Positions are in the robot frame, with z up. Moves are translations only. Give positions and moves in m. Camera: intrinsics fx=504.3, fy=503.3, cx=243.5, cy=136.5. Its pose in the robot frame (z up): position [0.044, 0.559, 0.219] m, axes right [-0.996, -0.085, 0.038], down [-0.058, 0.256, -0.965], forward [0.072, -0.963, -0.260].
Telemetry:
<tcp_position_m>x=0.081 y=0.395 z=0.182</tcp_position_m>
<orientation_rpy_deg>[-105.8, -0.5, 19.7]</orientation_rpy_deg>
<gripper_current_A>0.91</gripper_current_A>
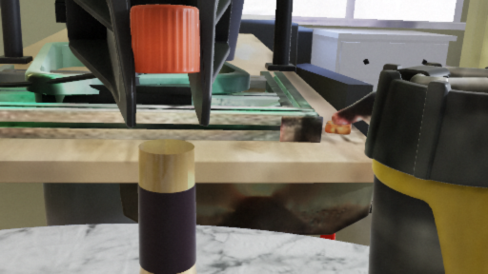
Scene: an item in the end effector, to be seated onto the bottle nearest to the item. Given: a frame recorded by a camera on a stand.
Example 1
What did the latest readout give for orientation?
[-105.8, -0.5, 19.7]
